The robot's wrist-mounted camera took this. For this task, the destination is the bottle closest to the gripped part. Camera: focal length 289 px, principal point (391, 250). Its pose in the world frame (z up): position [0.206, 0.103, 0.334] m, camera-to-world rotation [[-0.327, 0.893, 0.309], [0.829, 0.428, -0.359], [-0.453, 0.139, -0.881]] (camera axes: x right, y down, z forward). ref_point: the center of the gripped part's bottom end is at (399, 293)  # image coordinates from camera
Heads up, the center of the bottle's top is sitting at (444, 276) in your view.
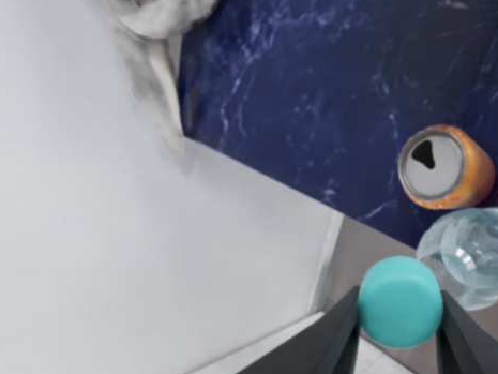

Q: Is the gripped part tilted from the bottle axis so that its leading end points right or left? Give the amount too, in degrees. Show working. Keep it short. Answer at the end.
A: Leading end at (399, 293)
10 mm back along its center line: (399, 305)
If it were straight, that would be at (387, 300)
The difference has a component of 10.7 px right
At about 2.47 px/mm, that's 10.7 / 2.47 = 4.3 mm
Its tail end leans asin(4.3 / 10) = 25° that way, so its leading end points left
Final answer: left, 25 degrees
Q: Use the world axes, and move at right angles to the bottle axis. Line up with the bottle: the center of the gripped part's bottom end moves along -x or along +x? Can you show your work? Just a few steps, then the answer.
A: Move right ≈ 7.9 mm, along [-0.37, 0.93, 0.00]
Move toward the bottom of the picture ≈ -0.2 mm, along [0.93, 0.37, 0.00]
x: 7.9 × -0.37 + -0.2 × 0.93 = -3.1 mm
Final answer: -x
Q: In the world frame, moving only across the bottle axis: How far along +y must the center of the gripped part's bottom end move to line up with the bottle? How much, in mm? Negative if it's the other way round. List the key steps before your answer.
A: Move right ≈ 7.9 mm, along [-0.37, 0.93, 0.00]
Move toward the bottom of the picture ≈ -0.2 mm, along [0.93, 0.37, 0.00]
y: 7.9 × 0.93 + -0.2 × 0.37 = 7.3 mm
Final answer: 7.3
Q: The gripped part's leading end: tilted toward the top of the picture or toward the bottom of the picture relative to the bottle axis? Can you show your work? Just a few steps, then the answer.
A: Leading end at (399, 293)
10 mm back along its center line: (399, 305)
If it were straight, that would be at (387, 300)
The difference has a component of 3.3 px toward the bottom of the picture
At about 2.61 px/mm, that's 3.3 / 2.61 = 1.3 mm
Its tail end leans asin(1.3 / 10) = 7° that way, so its leading end points toward the top of the picture
Final answer: up
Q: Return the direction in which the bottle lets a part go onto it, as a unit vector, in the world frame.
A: [0.00, 0.00, -1.00]
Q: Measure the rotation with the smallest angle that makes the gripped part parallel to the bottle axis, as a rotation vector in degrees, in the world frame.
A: [27, 2, 0]
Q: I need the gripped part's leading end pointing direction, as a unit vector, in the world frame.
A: [0.04, -0.45, -0.89]
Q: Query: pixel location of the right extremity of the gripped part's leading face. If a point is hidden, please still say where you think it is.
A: (438, 291)
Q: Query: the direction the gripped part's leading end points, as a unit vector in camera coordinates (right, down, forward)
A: [0.02, -0.28, 0.96]
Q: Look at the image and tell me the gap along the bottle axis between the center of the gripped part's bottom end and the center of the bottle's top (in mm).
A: 34.6 mm
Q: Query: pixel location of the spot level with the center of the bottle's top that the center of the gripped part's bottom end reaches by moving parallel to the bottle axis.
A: (429, 275)
